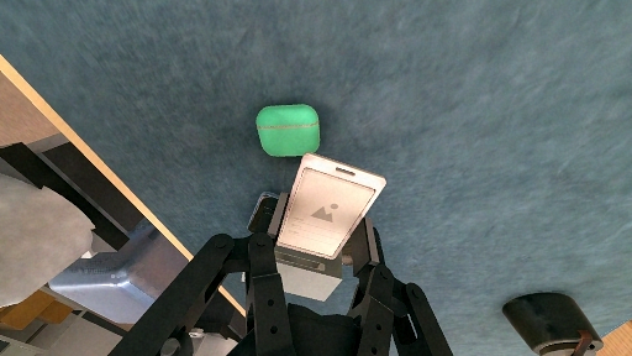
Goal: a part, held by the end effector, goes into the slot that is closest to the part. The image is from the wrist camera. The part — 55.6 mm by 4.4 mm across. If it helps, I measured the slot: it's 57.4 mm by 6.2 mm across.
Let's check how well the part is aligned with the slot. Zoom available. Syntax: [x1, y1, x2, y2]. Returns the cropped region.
[210, 130, 380, 300]
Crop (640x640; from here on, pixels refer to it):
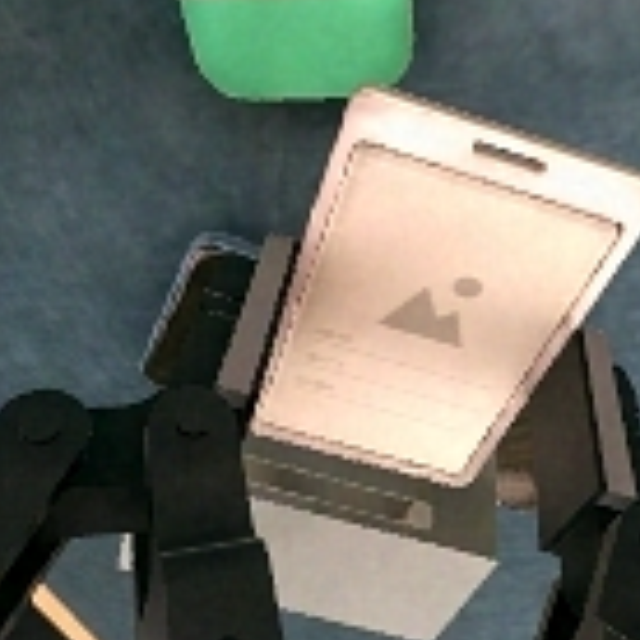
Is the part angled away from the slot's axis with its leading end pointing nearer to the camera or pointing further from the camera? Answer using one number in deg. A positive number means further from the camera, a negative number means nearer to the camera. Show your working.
If it were straight, the part would be seen about 35° from end-on
It's seen about 36° from end-on
Its back end leans 36 - 35 = 1° further from the camera, so its leading end points nearer to the camera
So: -1
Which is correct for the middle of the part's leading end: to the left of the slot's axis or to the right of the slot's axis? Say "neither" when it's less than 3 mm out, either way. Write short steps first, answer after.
Leading end at (355, 452), slot at (305, 484)
Gap along the axis ≈ 18.5 mm
Pushed straight in, it lands at (335, 493)
Its miss has a component of 30.9 px to the right
Scale that way ≈ 4.03 px/mm
Offset = 30.9 / 4.03 = 7.7 mm
So: Right
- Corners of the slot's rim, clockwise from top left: (196, 443), (415, 501), (413, 524), (188, 465)
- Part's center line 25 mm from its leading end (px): (388, 388)
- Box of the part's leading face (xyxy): [242, 415, 462, 489]
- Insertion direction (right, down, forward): [-0.31, 0.76, 0.57]
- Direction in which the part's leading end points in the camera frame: [-0.31, 0.77, 0.56]
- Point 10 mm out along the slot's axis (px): (315, 462)
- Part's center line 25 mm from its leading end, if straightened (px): (387, 389)
